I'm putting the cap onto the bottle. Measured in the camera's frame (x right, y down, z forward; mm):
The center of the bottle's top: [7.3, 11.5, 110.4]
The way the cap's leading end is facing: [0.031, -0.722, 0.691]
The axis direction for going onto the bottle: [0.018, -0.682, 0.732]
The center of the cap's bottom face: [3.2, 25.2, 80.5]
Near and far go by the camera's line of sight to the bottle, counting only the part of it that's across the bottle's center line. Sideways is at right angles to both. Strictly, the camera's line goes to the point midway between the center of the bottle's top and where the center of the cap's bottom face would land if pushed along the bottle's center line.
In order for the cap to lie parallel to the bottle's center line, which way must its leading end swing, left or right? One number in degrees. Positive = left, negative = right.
1
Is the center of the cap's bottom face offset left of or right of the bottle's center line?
left
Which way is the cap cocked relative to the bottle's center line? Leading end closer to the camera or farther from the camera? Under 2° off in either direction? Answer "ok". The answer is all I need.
closer
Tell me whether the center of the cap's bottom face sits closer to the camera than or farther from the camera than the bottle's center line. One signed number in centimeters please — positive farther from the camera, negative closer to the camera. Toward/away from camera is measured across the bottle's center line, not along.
-1.05
